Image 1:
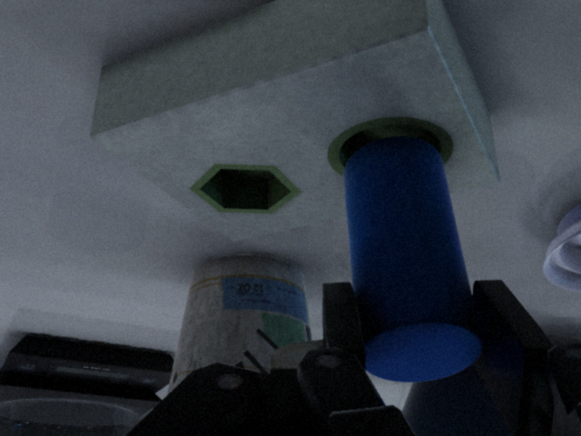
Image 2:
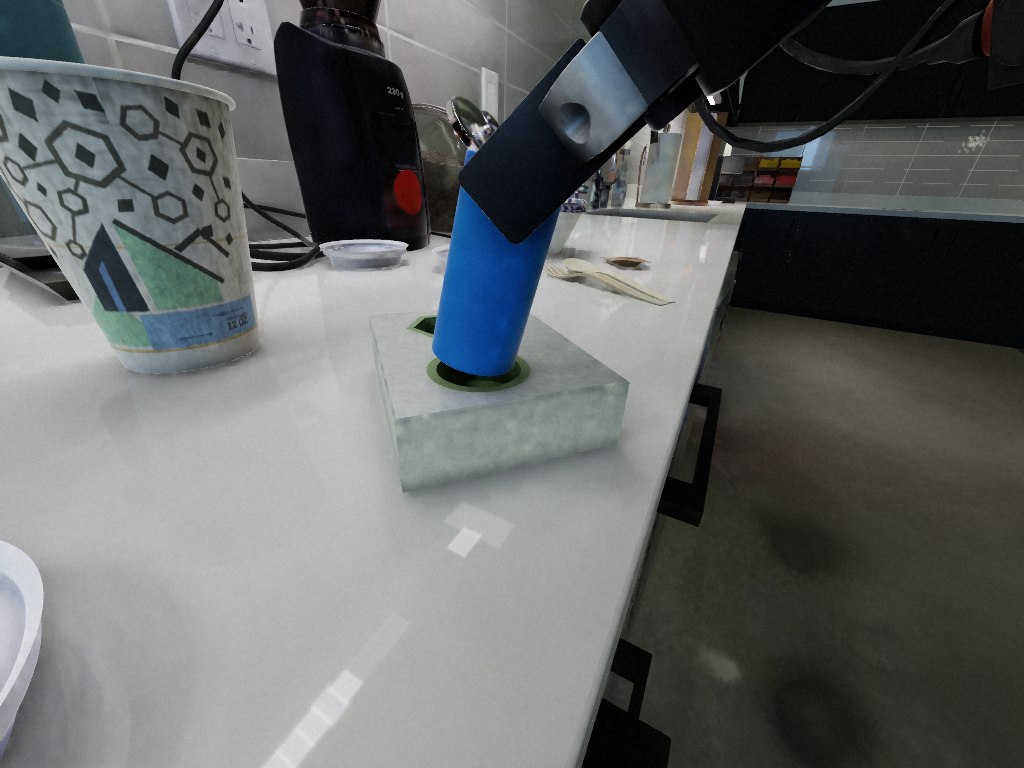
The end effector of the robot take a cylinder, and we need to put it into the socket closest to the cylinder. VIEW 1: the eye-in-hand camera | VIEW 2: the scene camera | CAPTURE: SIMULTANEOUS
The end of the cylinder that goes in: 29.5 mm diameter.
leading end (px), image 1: (392, 172)
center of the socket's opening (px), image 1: (389, 153)
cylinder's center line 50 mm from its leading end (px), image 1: (415, 316)
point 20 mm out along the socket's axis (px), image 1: (393, 213)
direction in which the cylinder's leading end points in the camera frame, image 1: [-0.01, -0.76, 0.65]
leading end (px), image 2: (473, 354)
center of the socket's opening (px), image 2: (479, 367)
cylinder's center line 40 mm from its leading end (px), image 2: (501, 238)
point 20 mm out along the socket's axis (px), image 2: (478, 313)
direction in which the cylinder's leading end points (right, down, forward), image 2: [-0.26, 0.84, 0.48]
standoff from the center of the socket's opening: 5 mm
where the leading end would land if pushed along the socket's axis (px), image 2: (473, 368)
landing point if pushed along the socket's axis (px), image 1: (391, 156)
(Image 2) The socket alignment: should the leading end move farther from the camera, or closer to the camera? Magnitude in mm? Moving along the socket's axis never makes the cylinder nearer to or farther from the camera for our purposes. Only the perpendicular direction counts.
farther, 1 mm
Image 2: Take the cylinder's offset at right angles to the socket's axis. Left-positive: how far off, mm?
2 mm
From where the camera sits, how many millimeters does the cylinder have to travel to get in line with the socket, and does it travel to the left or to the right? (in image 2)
2 mm, to the right
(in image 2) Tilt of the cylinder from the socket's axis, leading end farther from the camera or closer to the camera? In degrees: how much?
farther, 4°
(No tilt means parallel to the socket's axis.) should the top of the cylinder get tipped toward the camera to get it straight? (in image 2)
no
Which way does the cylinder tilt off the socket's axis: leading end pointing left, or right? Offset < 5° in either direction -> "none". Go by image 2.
left
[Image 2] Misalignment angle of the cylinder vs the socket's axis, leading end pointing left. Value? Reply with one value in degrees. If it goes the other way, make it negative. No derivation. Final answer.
+13
